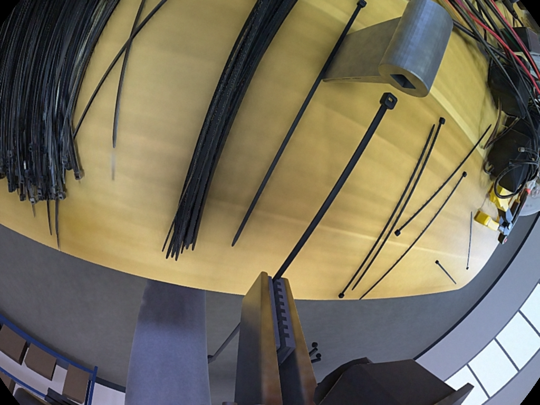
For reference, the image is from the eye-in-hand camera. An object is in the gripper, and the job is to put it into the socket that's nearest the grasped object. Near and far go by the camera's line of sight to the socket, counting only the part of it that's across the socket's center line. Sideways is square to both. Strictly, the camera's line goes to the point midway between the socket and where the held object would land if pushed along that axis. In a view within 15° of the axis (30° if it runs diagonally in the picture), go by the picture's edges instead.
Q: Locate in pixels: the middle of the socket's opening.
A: (402, 81)
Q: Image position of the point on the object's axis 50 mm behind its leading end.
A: (327, 205)
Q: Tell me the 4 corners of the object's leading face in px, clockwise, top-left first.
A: (384, 91), (389, 91), (398, 99), (393, 99)
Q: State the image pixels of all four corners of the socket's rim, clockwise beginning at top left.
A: (388, 74), (403, 74), (416, 89), (402, 87)
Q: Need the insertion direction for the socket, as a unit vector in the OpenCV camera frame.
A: [0.43, -0.84, -0.33]
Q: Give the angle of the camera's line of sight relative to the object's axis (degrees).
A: 70.3°
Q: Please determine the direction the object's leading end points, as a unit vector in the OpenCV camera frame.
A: [0.46, -0.82, -0.34]
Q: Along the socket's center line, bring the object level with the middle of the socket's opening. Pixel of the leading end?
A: (397, 82)
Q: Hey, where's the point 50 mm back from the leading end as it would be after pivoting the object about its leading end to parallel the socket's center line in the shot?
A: (330, 207)
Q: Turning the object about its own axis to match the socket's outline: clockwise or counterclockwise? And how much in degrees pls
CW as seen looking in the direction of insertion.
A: Hard to tell from this view: somewhere between 32.0° clockwise and 2.0° counterclockwise. I'd look again from closer, or from another side.
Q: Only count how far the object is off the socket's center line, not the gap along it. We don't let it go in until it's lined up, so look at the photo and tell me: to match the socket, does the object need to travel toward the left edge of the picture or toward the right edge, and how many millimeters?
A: Toward the right edge, 1.7 mm
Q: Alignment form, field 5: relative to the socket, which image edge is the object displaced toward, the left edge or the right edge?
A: Left edge
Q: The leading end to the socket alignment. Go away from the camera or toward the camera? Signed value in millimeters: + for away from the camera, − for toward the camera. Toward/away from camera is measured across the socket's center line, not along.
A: -3.8
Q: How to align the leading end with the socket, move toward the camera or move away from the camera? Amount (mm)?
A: toward, 3.8 mm
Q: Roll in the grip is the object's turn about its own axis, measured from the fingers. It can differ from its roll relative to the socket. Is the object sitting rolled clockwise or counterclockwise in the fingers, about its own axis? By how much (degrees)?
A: Hard to tell from this view: probably between 13.0° clockwise and 22.0° counterclockwise. A closer look or another angle would help.
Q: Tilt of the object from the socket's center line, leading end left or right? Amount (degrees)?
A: right, 1.6°
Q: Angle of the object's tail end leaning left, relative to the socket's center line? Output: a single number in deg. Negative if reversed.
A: 1.6
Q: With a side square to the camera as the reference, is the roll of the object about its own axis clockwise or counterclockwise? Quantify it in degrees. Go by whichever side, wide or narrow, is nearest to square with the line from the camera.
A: Hard to tell from this view: probably between 58.0° clockwise and 23.0° clockwise. I'd look again from closer, or from another side.
